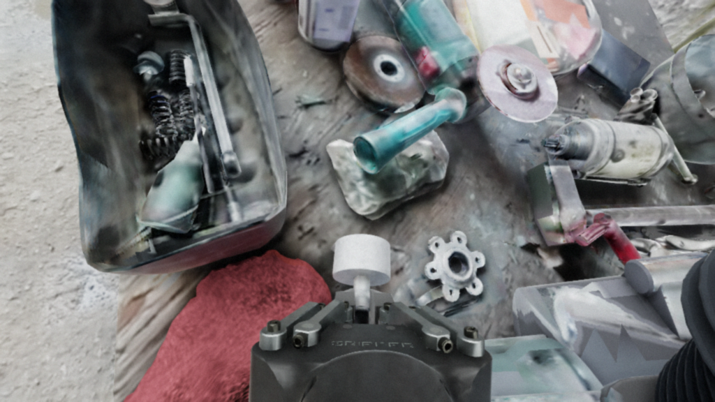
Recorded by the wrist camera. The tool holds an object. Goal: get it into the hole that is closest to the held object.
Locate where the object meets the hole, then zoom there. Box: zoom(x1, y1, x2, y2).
zoom(310, 250, 410, 350)
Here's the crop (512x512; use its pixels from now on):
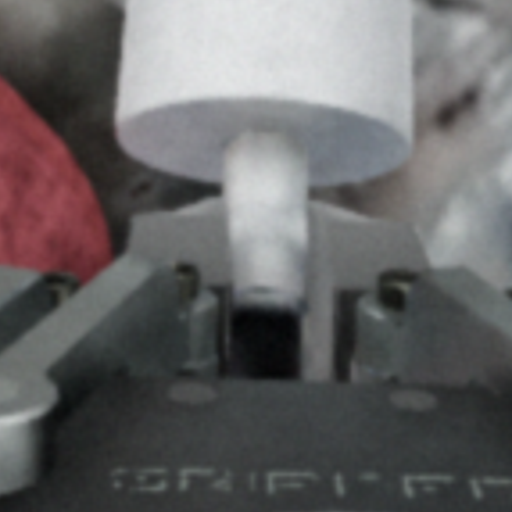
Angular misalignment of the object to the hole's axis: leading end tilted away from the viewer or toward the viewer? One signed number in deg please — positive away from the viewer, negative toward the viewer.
16
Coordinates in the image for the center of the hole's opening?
[263, 146]
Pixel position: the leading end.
[265, 146]
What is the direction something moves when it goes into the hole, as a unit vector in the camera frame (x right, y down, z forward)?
[0.05, -0.85, 0.53]
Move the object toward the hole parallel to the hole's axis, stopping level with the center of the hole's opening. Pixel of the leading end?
[266, 137]
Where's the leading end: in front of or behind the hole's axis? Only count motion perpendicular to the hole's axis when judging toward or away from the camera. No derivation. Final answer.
In front
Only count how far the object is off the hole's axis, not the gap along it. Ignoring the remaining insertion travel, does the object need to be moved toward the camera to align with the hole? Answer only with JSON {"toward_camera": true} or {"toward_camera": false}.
{"toward_camera": false}
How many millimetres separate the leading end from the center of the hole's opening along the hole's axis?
1.5 mm
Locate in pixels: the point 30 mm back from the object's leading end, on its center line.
[264, 329]
